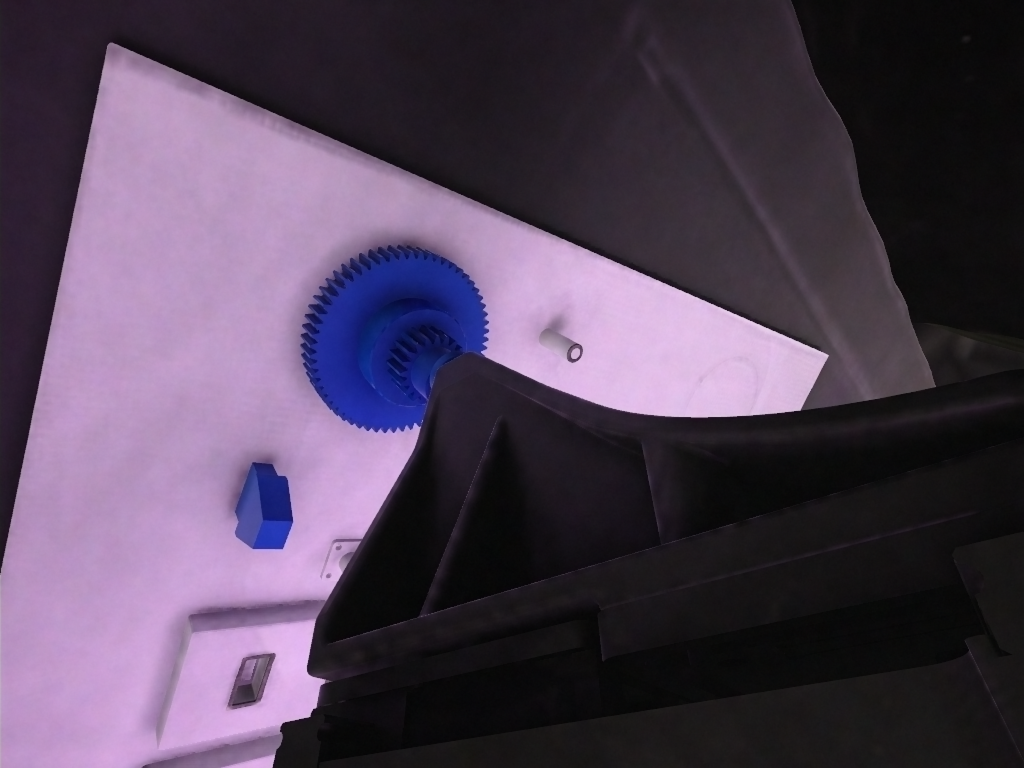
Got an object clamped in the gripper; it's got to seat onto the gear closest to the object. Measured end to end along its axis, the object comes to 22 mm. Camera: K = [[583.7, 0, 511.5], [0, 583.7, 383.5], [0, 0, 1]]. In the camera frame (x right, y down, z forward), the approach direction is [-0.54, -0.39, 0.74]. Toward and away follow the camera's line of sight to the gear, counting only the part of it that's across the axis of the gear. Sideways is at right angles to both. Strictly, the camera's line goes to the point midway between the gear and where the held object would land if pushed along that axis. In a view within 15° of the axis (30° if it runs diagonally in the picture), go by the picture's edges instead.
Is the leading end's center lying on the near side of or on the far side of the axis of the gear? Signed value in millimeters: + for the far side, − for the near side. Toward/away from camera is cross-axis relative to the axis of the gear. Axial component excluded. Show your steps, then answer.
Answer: Leading end at (453,375), gear at (450,384)
Gap along the axis ≈ 2.5 mm
Pushed straight on, it lands at (449,371)
Its miss has a component of 9.4 px to the near side
Scale that way ≈ 2.84 px/mm
Offset = 9.4 / 2.84 = 3.3 mm
Answer: -3.3

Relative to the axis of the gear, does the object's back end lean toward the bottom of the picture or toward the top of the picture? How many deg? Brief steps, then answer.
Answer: Leading end at (453,375)
10 mm back along its center line: (469,388)
If it were straight, that would be at (470,389)
The difference has a component of 0.3 px toward the top of the picture
At about 3.78 px/mm, that's 0.3 / 3.78 = 0.1 mm
Its back end leans asin(0.1 / 10) = 1° that way, so its leading end points toward the bottom of the picture
Answer: 1° up

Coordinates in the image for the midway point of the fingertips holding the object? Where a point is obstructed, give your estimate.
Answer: (473,373)

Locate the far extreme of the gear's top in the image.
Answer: (466,397)

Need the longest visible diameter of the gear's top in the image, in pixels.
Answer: 54

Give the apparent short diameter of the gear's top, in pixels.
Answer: 42

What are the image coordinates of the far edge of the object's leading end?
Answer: (469,388)

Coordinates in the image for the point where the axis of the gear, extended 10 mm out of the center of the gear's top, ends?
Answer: (467,399)

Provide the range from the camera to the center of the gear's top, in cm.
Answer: 16.7 cm

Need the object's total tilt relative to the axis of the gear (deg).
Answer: 4
